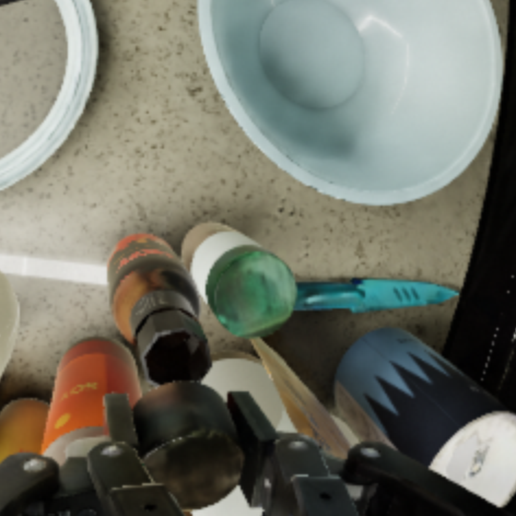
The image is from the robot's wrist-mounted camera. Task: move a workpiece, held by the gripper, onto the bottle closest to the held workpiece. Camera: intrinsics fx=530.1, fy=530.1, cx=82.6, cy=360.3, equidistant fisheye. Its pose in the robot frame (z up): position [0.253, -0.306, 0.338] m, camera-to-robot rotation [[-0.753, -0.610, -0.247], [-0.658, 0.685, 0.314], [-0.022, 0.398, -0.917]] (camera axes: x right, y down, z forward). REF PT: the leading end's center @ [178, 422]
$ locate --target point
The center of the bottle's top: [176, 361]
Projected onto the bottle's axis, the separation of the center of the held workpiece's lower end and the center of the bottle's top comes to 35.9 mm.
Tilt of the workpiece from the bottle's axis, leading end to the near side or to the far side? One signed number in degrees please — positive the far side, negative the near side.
-9.2

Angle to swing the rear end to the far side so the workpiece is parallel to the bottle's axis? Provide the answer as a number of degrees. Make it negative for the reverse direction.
-9.2

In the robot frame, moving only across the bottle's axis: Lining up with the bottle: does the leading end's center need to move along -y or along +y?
-y

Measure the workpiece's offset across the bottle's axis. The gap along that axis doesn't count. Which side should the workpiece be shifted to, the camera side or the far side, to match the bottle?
The camera side, 4.6 mm.

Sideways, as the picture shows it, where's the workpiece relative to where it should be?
Too far left

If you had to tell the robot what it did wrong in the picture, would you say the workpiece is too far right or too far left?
I'd say it's too far left.

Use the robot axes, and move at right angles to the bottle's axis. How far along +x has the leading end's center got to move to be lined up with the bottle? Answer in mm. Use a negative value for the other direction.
1.1

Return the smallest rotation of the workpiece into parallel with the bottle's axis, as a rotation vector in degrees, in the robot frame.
[6, 7, 0]

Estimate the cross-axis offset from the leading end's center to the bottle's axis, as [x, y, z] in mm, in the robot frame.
[1.1, -7.4, 0.0]

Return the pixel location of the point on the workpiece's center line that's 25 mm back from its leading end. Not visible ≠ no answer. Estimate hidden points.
[190, 477]

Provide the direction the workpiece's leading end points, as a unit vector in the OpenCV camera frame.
[-0.01, -0.54, 0.84]

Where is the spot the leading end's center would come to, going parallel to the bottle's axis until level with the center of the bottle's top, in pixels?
[165, 375]
